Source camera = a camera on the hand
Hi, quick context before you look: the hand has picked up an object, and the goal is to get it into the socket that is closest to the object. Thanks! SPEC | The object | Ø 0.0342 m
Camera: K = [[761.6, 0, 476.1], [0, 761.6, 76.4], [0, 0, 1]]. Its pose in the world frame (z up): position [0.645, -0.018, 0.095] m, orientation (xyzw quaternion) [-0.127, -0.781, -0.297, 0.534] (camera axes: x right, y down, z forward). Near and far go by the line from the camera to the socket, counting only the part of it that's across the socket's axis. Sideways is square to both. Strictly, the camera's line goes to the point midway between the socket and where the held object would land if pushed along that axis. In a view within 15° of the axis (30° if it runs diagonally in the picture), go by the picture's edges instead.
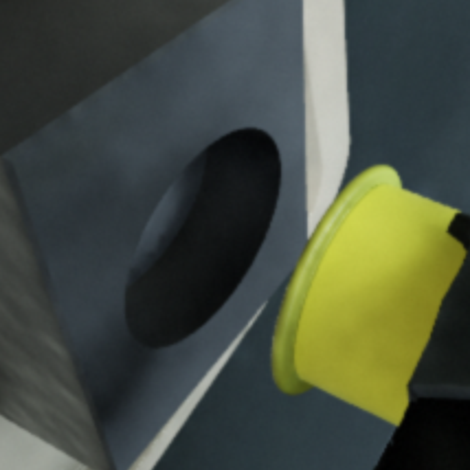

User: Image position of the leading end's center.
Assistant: (339,274)

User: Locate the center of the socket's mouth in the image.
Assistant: (212,236)

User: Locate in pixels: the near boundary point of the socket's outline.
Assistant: (154,210)

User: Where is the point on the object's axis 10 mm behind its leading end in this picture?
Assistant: (400,300)

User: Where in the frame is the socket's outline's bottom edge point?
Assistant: (151,348)

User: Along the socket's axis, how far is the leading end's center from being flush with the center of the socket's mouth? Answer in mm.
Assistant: 21.1 mm

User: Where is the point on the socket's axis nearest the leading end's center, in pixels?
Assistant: (331,291)

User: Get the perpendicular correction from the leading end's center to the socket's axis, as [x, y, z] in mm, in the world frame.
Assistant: [1.9, 1.8, 0.0]

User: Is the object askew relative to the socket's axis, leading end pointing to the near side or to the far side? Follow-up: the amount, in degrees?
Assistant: far side, 1 degree

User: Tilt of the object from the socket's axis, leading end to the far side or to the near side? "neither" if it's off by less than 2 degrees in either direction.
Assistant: neither

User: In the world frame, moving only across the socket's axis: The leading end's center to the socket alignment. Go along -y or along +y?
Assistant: +y

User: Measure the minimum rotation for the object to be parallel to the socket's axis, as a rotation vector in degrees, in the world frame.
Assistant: [-1, 0, 0]

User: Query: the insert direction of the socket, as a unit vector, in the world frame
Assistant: [0.00, 0.00, -1.00]

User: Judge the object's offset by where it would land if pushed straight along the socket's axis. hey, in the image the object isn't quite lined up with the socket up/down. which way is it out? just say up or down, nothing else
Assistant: up

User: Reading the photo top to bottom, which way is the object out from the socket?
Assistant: Toward the top
